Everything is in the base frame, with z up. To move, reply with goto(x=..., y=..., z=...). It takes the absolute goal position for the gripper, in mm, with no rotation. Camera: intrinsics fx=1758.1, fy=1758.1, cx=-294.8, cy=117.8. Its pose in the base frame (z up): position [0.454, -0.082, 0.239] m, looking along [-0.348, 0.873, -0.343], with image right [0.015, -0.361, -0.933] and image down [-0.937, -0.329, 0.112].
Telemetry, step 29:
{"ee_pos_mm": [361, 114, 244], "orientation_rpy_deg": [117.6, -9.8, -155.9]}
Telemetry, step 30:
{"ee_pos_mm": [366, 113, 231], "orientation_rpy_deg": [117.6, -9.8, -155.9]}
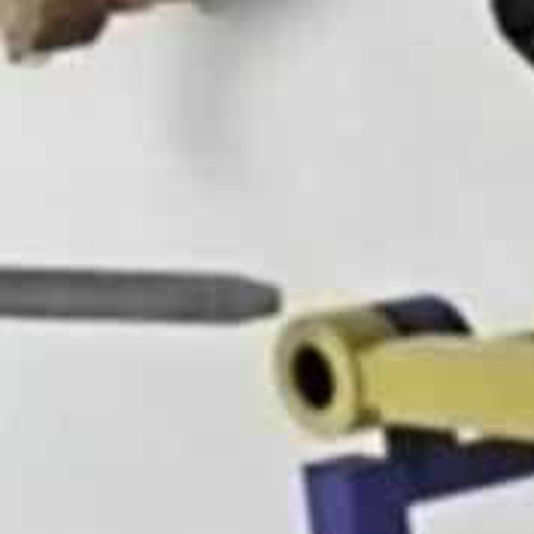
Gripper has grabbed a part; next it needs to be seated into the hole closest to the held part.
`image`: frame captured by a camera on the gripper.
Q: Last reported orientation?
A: [117.6, -9.8, -155.9]
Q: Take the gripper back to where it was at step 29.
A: goto(x=361, y=114, z=244)
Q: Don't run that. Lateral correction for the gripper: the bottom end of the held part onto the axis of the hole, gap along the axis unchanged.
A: goto(x=358, y=110, z=231)
